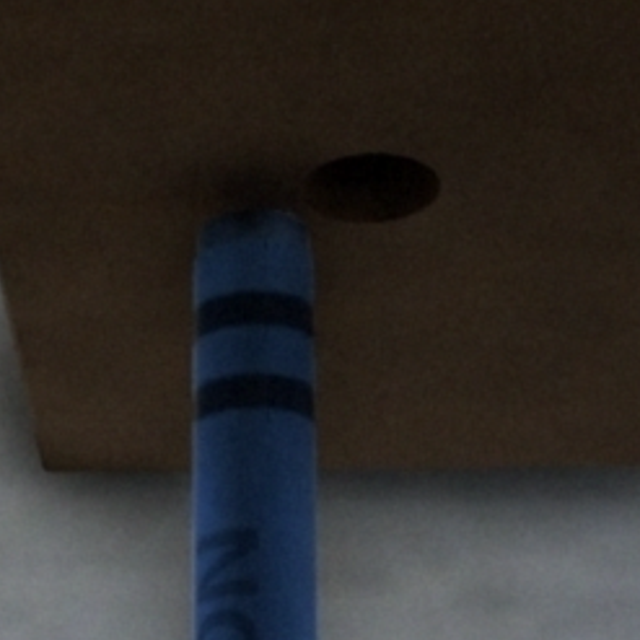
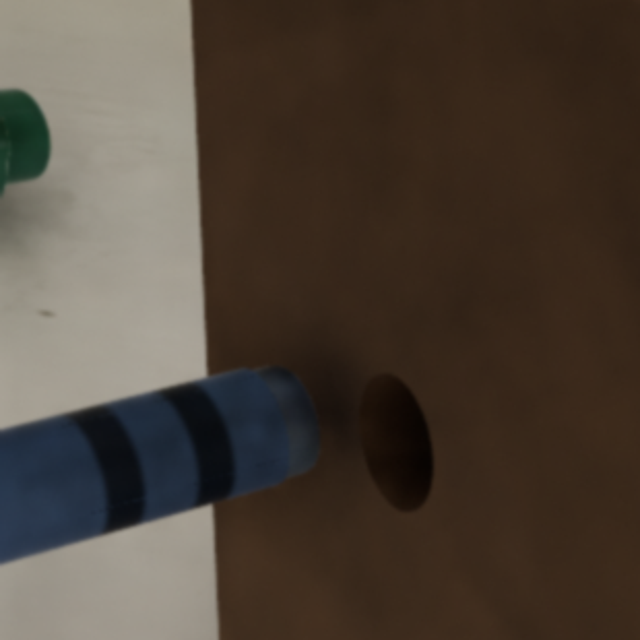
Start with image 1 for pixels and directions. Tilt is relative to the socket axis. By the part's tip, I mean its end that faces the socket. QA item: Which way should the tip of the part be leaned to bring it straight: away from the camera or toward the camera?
The tip should be leaned 3.9° away from the camera.
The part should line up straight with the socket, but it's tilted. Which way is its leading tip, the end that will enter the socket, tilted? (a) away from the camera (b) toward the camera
b
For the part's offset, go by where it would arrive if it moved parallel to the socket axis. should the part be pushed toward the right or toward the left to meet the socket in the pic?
toward the right
